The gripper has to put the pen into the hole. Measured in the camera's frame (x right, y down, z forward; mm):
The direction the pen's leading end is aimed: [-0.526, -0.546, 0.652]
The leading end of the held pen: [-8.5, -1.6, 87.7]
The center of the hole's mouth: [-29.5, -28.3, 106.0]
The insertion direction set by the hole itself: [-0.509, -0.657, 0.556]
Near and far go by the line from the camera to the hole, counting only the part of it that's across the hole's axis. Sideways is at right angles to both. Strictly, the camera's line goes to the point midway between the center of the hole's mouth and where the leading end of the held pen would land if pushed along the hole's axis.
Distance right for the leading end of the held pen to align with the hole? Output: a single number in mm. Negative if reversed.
-1

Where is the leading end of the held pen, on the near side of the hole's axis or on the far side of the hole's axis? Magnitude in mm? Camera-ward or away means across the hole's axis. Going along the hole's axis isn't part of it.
far side, 4 mm

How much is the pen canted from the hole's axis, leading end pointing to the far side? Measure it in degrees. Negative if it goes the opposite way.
7
